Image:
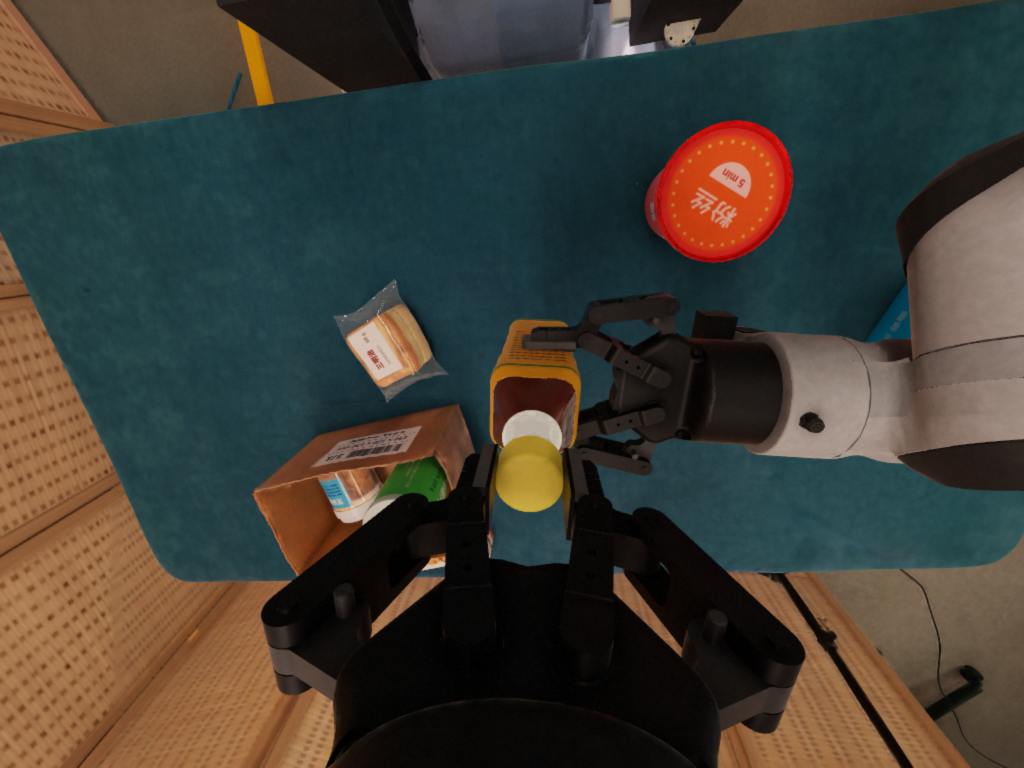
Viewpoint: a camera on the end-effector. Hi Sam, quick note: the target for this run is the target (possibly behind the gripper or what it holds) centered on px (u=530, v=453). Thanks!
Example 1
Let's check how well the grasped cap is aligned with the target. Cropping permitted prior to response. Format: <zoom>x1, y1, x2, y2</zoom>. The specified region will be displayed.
<zoom>480, 390, 610, 520</zoom>
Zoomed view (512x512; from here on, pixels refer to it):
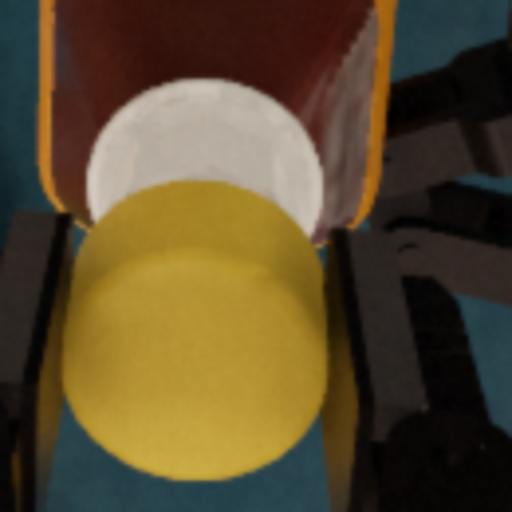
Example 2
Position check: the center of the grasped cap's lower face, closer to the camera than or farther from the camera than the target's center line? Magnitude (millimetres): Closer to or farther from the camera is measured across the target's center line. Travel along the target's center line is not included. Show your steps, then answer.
Leading end at [198, 291], target at [199, 251]
Gap along the axis ≈ 13.2 mm
Pushed straight on, it lands at [201, 237]
Its miss has a component of 13.9 px closer to the camera
Scale that way ≈ 6.79 px/mm
Offset = 13.9 / 6.79 = 2.0 mm
Answer: Closer, 2.0 mm
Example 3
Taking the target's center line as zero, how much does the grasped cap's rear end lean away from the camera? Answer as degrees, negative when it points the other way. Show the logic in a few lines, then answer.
Leading end at [198, 291]
10 mm back along its center line: [195, 337]
If it were straight, that would be at [195, 337]
The difference has a component of 0.3 px farther from the camera
At about 7.39 px/mm, that's 0.3 / 7.39 = 0.0 mm
Its rear end leans asin(0.0 / 10) = 0° that way
Answer: 0
